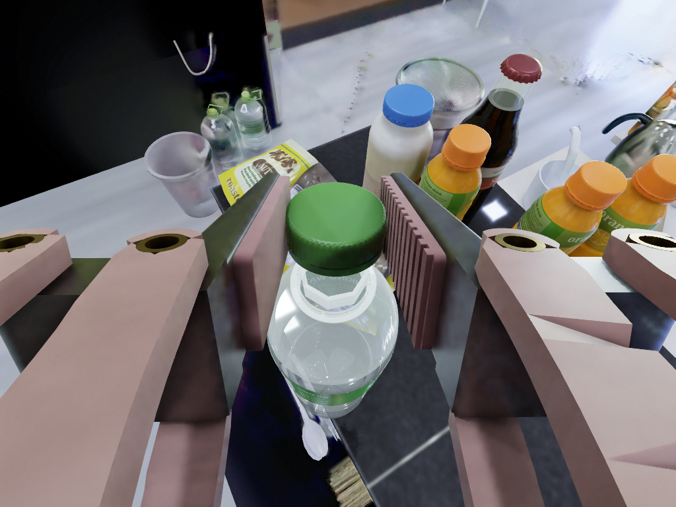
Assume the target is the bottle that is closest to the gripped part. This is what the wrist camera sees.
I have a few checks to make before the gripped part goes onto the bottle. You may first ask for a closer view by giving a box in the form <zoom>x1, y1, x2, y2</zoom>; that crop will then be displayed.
<zoom>250, 180, 430, 360</zoom>
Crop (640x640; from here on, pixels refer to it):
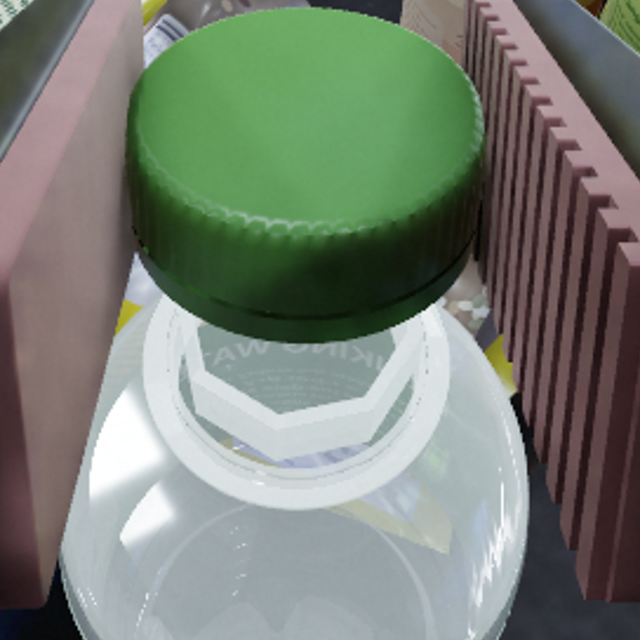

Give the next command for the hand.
Swing the gripped part's top 15° towards the camera, pivoting on its leading end. Shift the gripped part 1.9 mm towards the camera. Then slide it straight on.
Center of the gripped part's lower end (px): (303,212)
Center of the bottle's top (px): (298,312)
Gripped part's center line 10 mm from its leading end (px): (305,120)
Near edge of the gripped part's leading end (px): (298,344)
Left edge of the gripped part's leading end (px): (132,208)
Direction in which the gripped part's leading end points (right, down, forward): [-0.02, 0.70, 0.72]
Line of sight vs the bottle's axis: 27°
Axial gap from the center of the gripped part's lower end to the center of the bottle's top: 14.9 mm
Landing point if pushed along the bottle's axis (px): (301,294)
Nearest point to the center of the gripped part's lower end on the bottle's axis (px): (300,231)
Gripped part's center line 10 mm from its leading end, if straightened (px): (306,145)
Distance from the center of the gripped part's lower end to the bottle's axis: 1.9 mm
